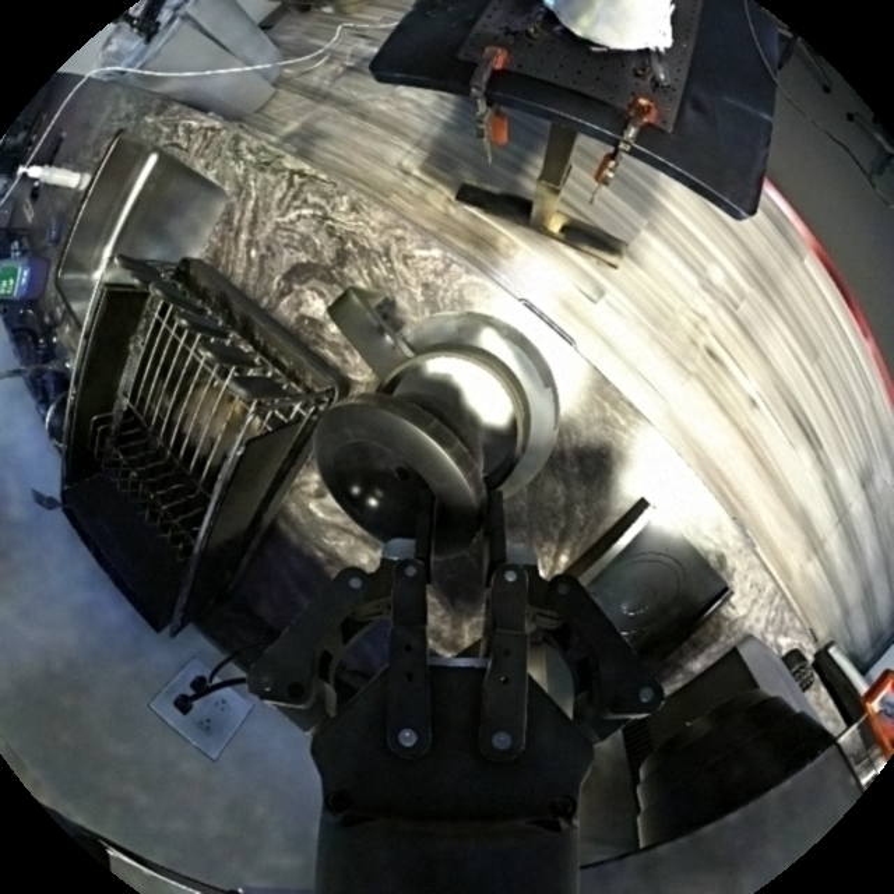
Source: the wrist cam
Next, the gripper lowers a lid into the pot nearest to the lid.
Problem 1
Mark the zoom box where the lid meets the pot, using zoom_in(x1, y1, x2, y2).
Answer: zoom_in(320, 270, 600, 550)
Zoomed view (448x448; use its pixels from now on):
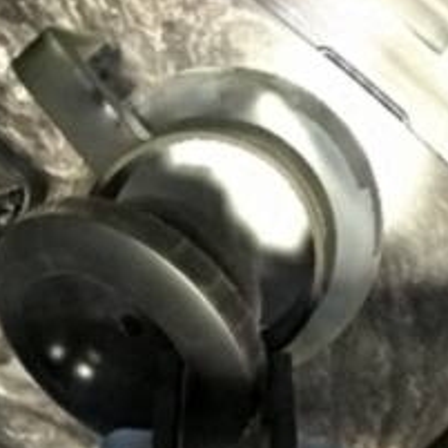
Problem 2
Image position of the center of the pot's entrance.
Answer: (195, 260)
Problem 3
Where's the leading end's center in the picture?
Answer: (172, 280)
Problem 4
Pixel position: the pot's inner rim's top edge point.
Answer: (195, 139)
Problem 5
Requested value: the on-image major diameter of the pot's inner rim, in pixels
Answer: 236 px
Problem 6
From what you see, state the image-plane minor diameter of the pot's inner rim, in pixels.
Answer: 224 px
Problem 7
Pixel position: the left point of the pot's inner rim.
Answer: (82, 256)
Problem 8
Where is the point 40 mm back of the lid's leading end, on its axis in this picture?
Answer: (105, 355)
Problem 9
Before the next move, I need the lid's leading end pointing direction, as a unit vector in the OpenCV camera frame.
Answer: [0.45, -0.55, 0.71]
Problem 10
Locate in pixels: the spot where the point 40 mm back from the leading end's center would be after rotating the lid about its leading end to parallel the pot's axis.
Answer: (142, 316)
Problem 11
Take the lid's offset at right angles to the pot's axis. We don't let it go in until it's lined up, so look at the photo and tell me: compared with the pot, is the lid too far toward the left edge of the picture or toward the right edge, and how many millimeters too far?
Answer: Toward the left edge, 1.9 mm
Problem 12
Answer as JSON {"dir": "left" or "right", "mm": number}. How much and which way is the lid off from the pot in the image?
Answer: {"dir": "left", "mm": 1.9}
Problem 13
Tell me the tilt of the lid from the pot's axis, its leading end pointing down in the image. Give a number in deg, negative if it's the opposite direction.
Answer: -21
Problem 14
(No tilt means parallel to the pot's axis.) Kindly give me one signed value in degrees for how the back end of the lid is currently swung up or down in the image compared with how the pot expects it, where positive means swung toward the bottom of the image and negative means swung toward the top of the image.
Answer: +21°
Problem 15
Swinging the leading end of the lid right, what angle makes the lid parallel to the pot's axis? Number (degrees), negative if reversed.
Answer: -18
